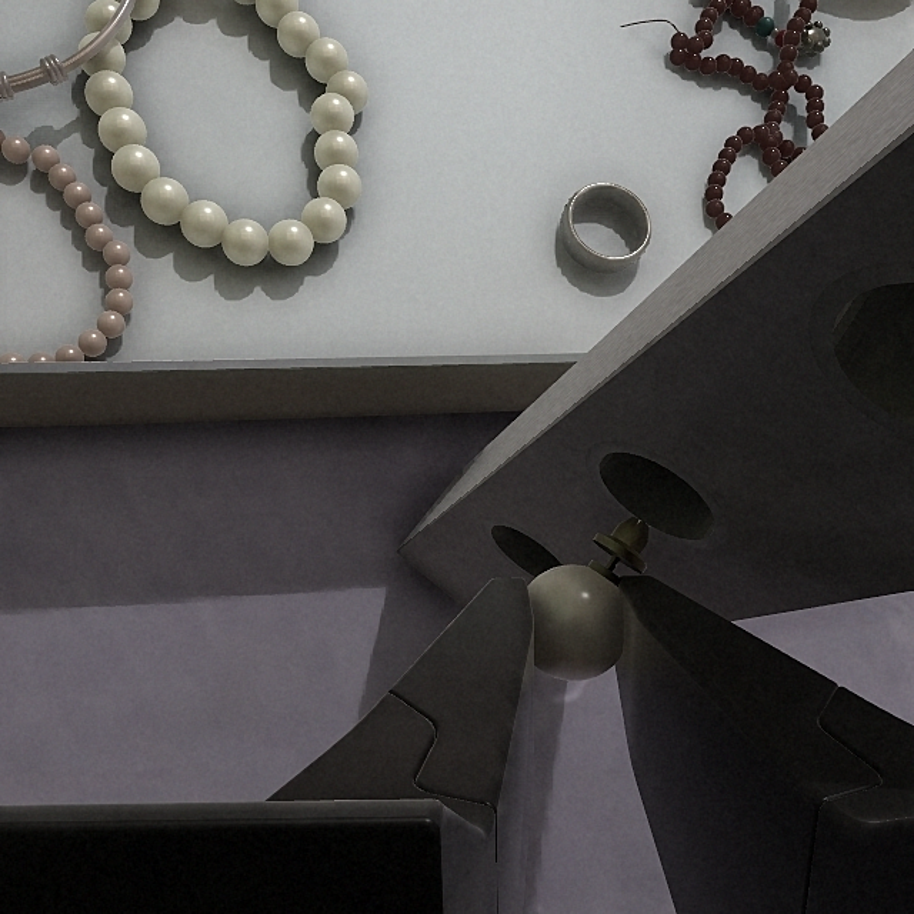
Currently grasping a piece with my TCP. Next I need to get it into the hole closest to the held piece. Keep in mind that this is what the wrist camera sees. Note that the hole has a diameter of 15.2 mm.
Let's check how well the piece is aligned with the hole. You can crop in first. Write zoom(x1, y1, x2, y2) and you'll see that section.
zoom(530, 410, 850, 730)
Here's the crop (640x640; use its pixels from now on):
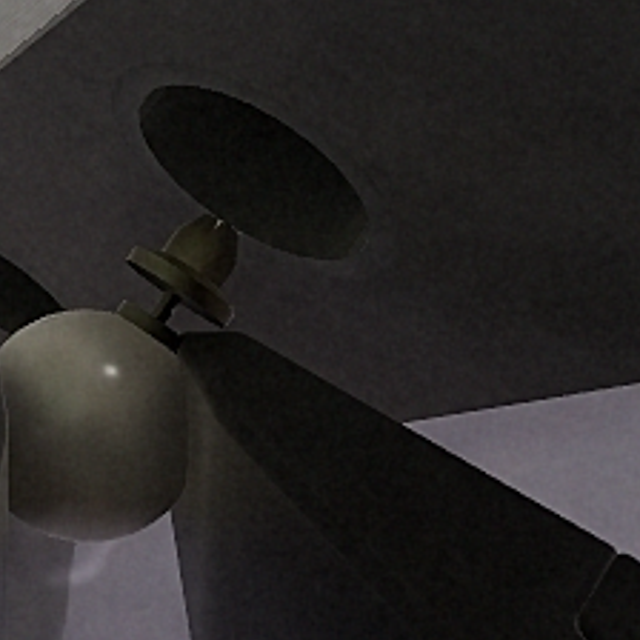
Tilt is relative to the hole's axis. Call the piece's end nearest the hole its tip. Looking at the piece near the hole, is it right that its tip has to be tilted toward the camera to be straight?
No
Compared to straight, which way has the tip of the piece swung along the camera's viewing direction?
Toward the camera
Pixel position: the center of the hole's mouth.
(250, 174)
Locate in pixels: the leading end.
(224, 222)
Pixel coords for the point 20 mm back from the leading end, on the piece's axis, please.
(25, 513)
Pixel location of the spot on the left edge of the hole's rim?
(140, 101)
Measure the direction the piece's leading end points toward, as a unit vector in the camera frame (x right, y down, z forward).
[0.57, -0.81, 0.08]
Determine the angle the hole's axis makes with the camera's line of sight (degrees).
64°
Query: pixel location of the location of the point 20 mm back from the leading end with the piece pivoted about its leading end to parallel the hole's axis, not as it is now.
(30, 503)
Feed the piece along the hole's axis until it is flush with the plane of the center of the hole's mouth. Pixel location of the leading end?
(255, 177)
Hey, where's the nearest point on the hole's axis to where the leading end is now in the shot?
(219, 219)
